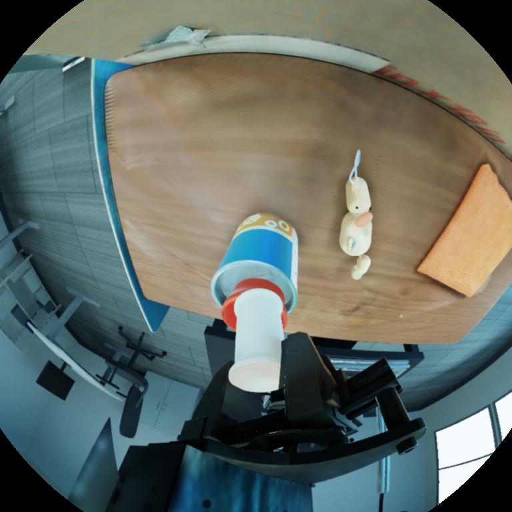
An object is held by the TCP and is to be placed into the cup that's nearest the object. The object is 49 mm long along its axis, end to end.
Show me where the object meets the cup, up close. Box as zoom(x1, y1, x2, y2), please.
zoom(150, 200, 380, 430)
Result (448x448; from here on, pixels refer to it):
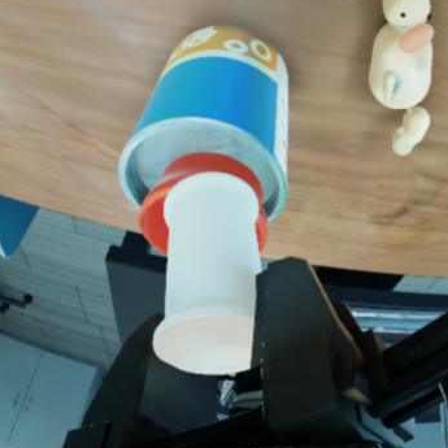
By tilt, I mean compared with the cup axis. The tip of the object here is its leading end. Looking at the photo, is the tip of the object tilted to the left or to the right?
To the left.
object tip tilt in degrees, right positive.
-10
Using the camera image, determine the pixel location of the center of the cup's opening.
(201, 233)
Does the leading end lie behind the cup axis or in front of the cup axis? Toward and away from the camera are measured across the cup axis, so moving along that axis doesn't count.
in front
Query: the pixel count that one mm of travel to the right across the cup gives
2.8
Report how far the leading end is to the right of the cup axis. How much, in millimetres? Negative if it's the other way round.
1.2
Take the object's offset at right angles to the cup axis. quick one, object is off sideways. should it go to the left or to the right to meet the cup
to the left
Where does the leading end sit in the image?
(211, 208)
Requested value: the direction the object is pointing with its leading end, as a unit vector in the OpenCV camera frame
[-0.02, -0.47, 0.88]
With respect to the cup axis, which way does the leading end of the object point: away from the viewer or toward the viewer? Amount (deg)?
away, 9 deg
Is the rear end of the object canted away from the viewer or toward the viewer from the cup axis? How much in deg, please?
toward, 9 deg
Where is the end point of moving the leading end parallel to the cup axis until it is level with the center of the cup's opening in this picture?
(213, 196)
